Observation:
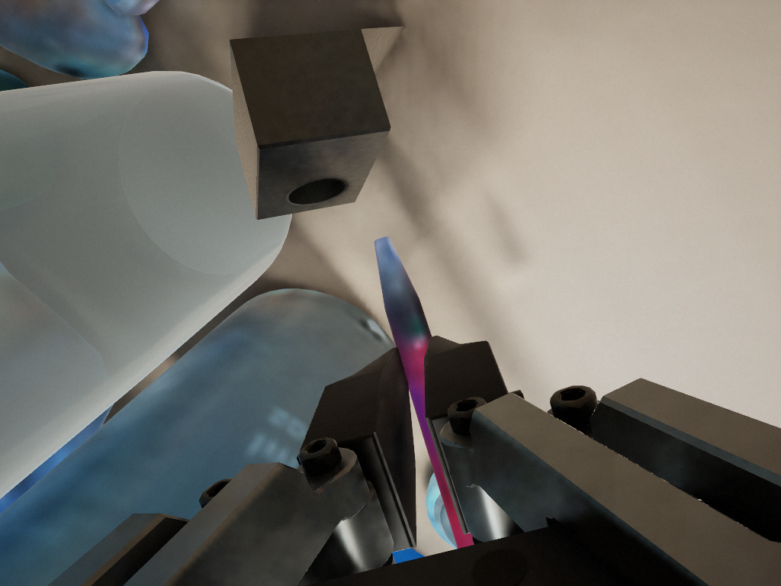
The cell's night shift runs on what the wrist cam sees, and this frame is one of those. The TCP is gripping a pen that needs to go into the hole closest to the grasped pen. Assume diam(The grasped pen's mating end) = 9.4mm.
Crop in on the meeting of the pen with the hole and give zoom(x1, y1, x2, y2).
zoom(240, 140, 500, 400)
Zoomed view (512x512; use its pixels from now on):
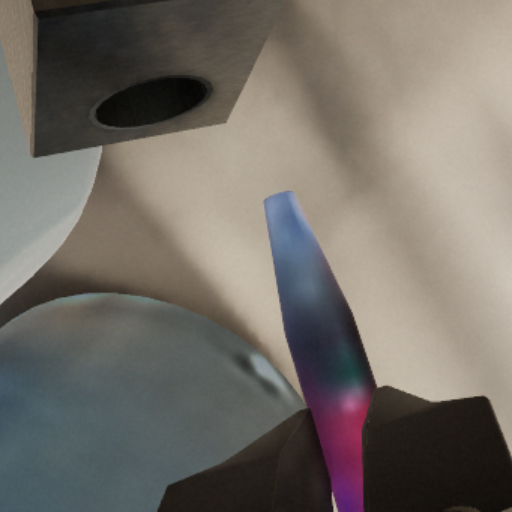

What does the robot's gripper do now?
Tilt the pen's back end 3 deg away from the camera, pivoting on its leading end. Move the pen 13 mm left and 12 mm toward the camera. Then push it straight in.
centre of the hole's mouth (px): (151, 103)
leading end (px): (278, 197)
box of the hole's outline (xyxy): [94, 77, 207, 127]
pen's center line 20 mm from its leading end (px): (322, 336)
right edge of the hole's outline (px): (207, 88)
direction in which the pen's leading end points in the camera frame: [-0.29, -0.93, 0.20]
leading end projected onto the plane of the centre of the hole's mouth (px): (252, 107)
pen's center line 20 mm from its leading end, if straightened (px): (319, 338)
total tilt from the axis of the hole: 3 deg
